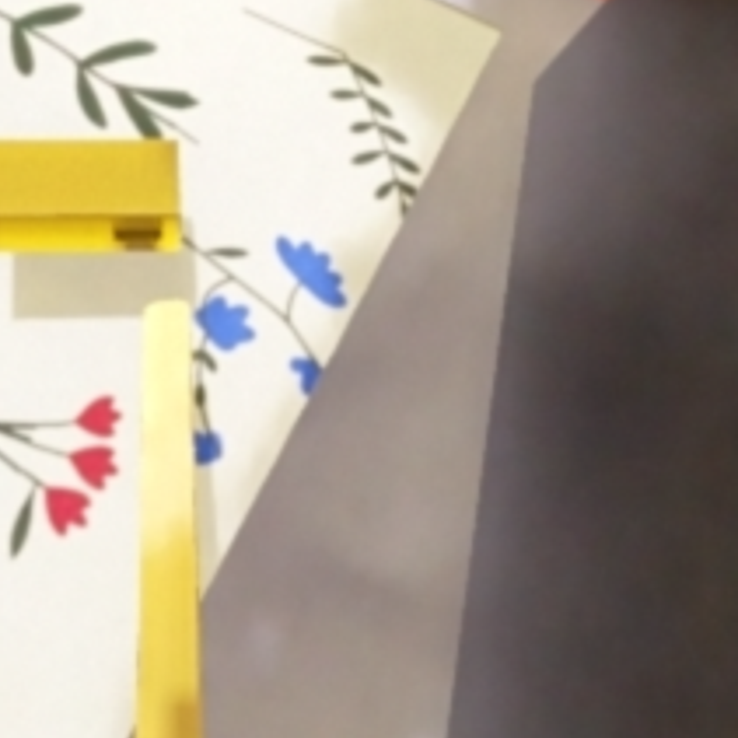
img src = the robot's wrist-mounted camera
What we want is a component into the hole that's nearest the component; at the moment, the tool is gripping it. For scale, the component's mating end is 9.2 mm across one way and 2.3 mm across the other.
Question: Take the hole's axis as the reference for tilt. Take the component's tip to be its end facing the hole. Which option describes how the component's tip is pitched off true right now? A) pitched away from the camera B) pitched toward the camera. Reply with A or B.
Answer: A
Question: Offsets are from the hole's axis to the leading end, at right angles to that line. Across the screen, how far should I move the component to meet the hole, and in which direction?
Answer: 6 mm to the left
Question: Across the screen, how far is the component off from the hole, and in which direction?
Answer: 6 mm to the right
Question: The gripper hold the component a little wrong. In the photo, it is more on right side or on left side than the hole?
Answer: Right side
